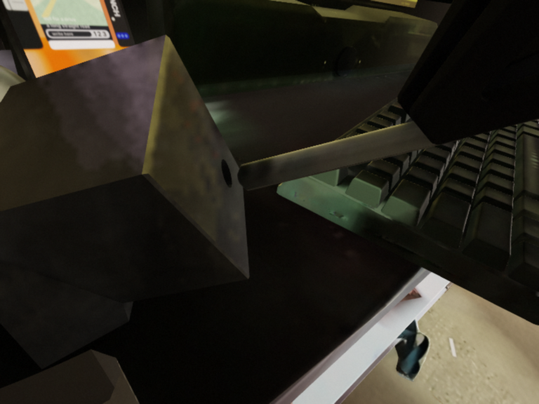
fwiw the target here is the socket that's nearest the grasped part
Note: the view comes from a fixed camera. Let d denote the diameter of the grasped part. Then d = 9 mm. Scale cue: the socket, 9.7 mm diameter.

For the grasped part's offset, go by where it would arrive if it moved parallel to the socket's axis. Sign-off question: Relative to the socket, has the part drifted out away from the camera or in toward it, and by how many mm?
Out away from the camera, 2.5 mm
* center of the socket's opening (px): x=226, y=173
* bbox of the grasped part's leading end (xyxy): [235, 167, 243, 190]
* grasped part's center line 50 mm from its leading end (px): x=389, y=142
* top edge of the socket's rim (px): x=223, y=159
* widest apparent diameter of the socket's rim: 29 px
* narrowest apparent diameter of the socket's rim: 8 px
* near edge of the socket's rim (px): x=222, y=174
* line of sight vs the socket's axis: 75°
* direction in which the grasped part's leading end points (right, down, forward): [-0.96, 0.22, 0.15]
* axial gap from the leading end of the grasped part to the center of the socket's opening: 3.1 mm
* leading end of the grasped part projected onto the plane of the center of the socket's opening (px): x=230, y=181
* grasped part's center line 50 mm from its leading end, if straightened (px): x=389, y=142
